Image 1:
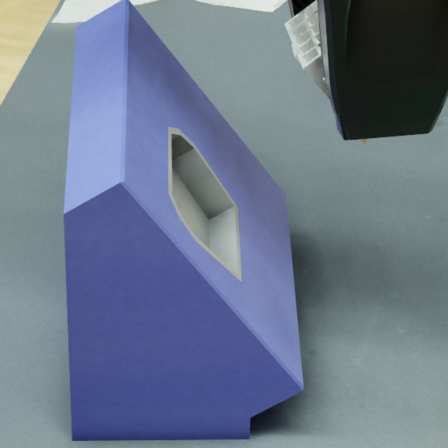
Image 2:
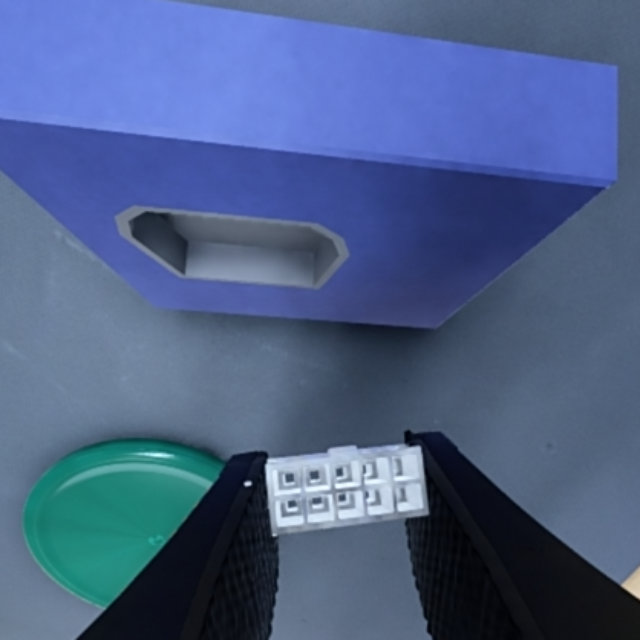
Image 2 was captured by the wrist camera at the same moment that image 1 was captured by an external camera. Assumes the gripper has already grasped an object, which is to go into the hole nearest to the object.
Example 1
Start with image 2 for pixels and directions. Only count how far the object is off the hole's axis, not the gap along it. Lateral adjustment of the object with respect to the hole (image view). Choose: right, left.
Left
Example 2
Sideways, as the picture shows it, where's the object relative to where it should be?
Too far right
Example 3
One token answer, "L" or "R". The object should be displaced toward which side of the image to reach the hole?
L
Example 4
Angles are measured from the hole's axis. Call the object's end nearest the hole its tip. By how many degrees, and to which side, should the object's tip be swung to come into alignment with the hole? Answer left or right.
8.4 degrees, right
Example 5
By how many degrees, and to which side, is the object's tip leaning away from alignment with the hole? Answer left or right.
8.4 degrees, left
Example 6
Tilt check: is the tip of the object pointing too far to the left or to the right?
left
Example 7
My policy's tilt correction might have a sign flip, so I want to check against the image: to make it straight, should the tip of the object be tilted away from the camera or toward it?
The tip should be tilted toward the camera.
